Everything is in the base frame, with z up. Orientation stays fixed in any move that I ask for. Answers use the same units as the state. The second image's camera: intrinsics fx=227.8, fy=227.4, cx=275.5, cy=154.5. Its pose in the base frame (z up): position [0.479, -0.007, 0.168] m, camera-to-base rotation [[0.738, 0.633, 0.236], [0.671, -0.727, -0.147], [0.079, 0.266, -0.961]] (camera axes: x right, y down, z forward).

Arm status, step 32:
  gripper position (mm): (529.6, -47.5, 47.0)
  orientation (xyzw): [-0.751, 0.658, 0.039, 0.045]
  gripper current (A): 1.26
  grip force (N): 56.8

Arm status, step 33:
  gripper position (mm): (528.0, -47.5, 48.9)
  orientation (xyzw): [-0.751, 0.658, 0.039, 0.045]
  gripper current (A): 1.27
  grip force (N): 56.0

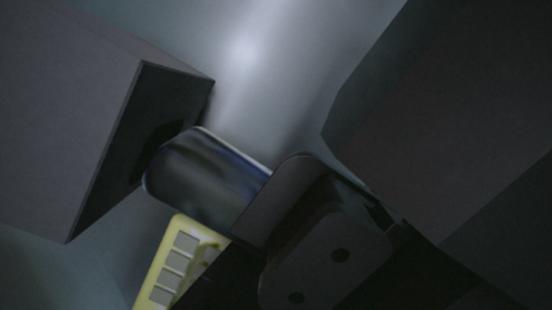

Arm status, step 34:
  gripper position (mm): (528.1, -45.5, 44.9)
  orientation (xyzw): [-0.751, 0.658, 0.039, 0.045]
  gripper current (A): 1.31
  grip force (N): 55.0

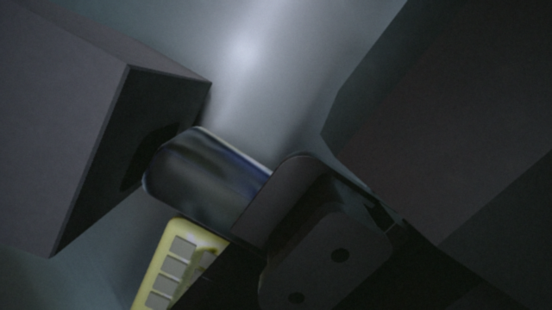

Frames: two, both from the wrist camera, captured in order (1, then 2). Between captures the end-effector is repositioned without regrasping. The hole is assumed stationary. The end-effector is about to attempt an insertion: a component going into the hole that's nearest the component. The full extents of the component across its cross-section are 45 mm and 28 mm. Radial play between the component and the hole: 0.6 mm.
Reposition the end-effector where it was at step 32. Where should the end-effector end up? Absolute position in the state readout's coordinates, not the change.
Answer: (529.6, -47.5, 47.0)
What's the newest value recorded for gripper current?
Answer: 1.31 A
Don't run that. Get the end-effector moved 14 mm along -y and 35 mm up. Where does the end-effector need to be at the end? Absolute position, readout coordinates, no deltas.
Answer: (528.1, -59.5, 79.9)
